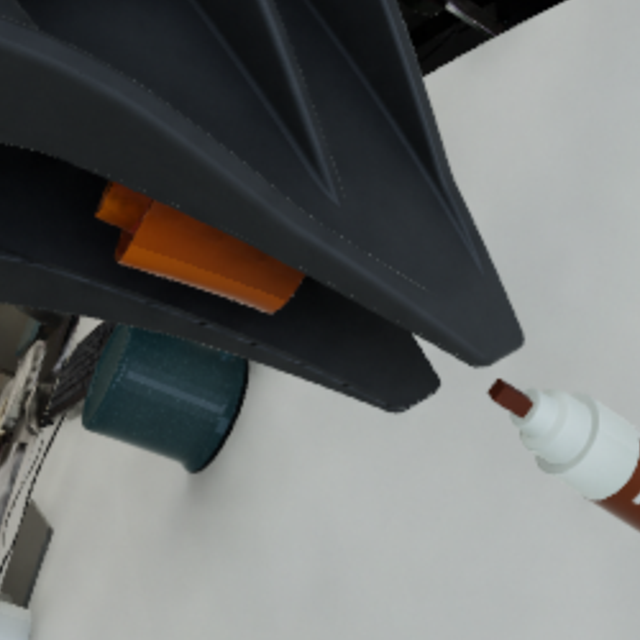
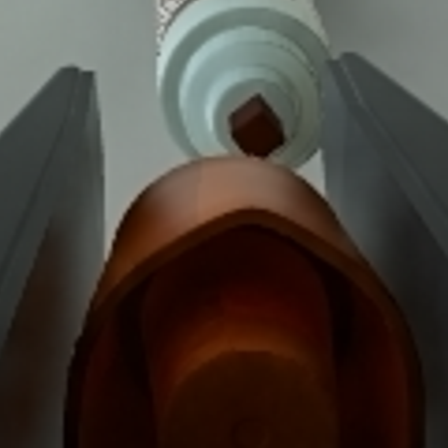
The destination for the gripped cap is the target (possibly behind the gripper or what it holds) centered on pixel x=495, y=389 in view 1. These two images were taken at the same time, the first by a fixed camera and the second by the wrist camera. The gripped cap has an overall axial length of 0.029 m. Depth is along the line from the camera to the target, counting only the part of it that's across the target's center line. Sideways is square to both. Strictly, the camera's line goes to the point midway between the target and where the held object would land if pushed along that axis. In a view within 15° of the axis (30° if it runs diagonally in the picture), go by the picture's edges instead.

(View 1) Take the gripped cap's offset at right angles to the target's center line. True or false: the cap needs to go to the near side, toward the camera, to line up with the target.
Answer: False
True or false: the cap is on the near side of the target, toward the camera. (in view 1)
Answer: True
